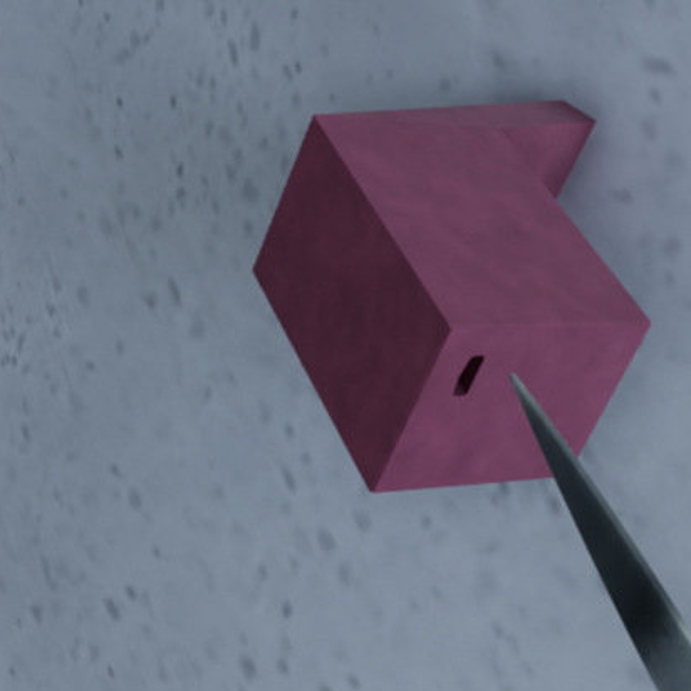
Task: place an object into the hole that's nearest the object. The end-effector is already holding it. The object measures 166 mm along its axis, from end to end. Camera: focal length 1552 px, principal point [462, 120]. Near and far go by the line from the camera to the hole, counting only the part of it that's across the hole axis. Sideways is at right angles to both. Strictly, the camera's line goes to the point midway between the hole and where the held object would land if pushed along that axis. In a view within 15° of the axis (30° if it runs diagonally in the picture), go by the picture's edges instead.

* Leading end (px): [511, 373]
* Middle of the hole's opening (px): [467, 376]
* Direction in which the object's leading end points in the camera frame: [-0.36, -0.58, 0.73]
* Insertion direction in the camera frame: [-0.43, -0.57, 0.70]
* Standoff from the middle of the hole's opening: 7.1 mm
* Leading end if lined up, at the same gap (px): [499, 426]
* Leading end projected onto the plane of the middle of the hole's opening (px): [478, 323]
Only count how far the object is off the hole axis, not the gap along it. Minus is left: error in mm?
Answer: 3.7 mm
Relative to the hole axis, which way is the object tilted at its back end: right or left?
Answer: Left
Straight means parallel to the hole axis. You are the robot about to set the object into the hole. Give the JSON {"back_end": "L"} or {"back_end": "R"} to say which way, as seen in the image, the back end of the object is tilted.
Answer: {"back_end": "L"}
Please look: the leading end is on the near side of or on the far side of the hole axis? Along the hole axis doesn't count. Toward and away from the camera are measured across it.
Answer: Near side
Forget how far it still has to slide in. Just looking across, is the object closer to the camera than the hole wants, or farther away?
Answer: closer
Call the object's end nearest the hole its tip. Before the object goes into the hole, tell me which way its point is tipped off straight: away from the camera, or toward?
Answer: Away
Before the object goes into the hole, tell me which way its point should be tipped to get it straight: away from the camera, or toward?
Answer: Toward
